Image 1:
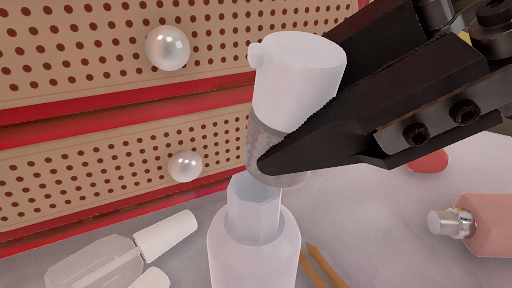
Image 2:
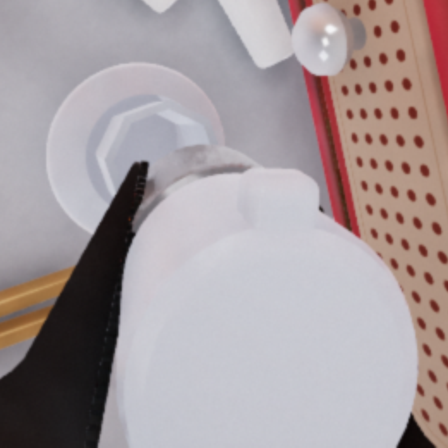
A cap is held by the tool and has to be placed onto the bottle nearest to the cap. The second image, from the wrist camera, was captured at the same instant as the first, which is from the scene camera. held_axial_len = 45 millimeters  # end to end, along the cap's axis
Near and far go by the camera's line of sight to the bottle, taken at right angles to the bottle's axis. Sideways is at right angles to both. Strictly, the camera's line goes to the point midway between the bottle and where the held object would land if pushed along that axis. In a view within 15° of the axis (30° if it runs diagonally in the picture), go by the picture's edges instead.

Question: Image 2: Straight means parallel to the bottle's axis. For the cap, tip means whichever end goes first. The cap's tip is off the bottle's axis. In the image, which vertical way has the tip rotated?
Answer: Up

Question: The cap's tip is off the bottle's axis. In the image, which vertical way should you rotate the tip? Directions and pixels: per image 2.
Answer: Down

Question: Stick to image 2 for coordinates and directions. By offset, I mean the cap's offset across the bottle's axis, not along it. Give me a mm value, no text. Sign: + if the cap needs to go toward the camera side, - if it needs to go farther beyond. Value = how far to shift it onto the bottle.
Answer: 8.7

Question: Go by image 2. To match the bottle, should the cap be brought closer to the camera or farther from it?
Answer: Closer

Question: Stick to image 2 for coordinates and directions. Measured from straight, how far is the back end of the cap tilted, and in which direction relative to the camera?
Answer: 6°, toward the camera

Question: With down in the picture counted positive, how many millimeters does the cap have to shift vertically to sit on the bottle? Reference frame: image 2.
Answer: -5.9 mm
